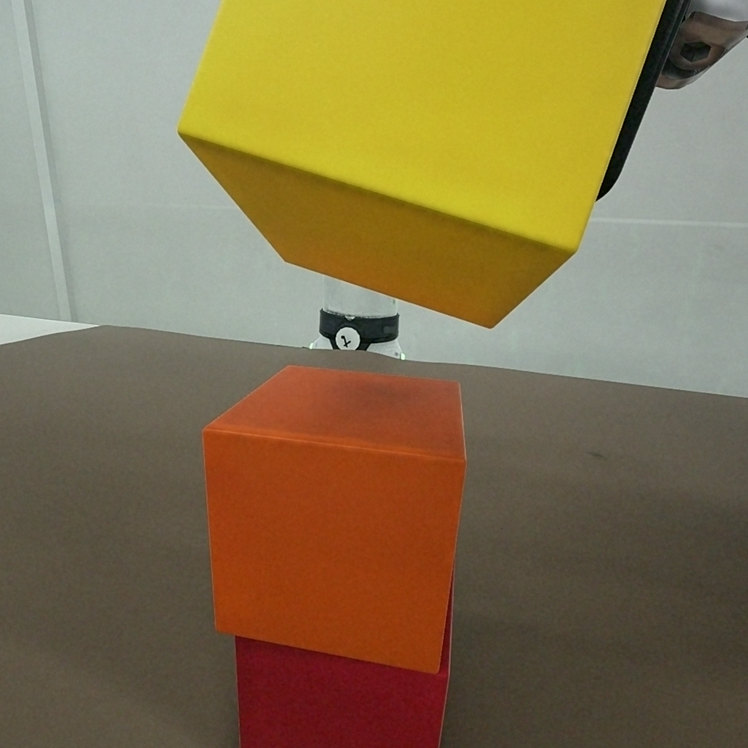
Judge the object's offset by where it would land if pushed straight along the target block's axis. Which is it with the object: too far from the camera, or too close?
Too close to the camera, 20.3 mm.

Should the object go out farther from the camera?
Yes

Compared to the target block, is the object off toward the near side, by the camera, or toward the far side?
Toward the near side, 20.3 mm.

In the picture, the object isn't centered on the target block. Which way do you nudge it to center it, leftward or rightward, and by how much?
Leftward, 3.2 mm

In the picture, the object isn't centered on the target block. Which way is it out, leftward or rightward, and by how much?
Rightward, 3.2 mm

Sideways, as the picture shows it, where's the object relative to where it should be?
Too far right

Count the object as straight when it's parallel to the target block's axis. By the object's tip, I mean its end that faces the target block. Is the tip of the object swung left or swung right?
It's swung left.

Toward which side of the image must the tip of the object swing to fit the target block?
Right

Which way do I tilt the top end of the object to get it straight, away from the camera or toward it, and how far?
Toward the camera, 18 degrees

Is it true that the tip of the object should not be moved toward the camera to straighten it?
Yes

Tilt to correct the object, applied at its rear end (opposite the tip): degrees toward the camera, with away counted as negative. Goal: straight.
18°
